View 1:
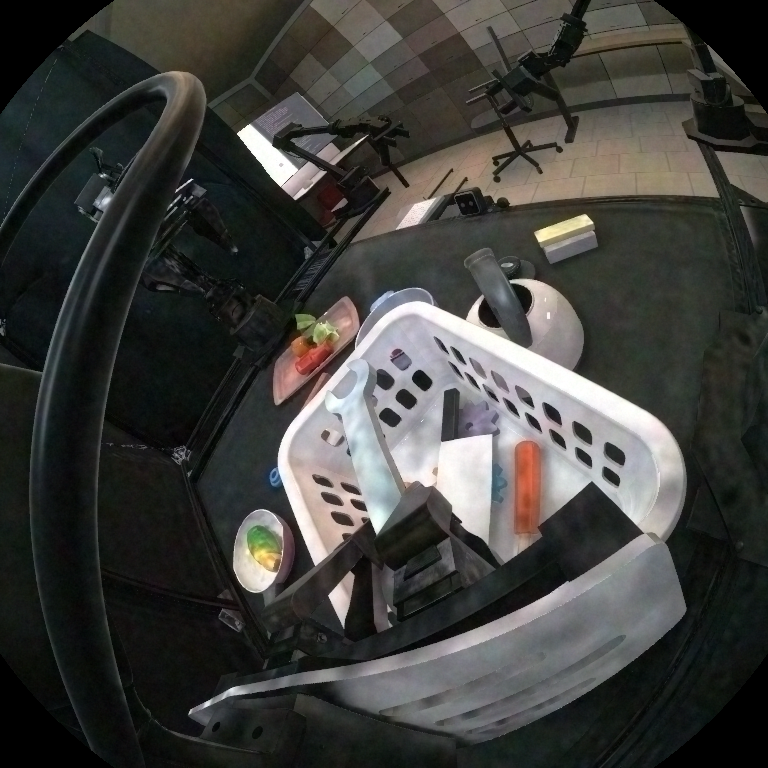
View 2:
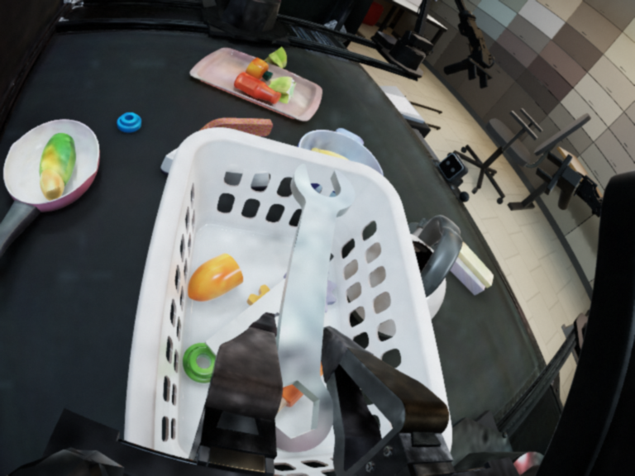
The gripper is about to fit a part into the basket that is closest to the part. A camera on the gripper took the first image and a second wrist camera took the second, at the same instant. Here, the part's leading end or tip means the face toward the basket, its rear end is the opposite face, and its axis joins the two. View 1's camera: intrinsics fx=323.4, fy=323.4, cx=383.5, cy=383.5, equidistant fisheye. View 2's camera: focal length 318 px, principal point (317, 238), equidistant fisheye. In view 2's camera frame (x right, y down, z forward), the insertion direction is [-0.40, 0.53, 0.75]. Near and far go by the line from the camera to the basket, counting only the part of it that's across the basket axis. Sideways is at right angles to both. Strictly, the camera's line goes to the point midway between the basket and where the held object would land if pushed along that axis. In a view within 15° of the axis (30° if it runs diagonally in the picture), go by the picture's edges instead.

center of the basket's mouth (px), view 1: (411, 462)
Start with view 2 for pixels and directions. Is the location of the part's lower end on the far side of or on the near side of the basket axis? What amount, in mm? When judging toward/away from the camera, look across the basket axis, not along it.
near side, 7.3 mm
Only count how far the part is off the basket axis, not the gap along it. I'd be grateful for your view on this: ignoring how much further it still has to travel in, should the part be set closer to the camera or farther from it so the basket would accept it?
farther
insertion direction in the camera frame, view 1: [0.60, 0.50, 0.62]
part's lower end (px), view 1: (383, 460)
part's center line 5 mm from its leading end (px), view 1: (377, 457)
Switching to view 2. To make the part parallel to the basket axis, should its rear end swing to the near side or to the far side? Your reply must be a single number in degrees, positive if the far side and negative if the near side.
-1
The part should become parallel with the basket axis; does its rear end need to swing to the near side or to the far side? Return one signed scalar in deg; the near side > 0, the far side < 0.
1
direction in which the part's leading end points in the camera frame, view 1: [0.65, 0.49, 0.58]
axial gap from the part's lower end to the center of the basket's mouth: 24.0 mm
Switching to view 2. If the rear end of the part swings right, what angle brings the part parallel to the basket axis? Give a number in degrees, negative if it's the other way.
4
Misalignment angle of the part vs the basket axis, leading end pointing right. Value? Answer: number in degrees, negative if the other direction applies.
4
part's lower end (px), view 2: (311, 279)
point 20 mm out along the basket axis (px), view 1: (393, 450)
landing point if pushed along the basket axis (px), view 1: (406, 473)
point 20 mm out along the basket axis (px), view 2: (320, 278)
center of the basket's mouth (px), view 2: (307, 292)
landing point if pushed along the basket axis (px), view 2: (296, 295)
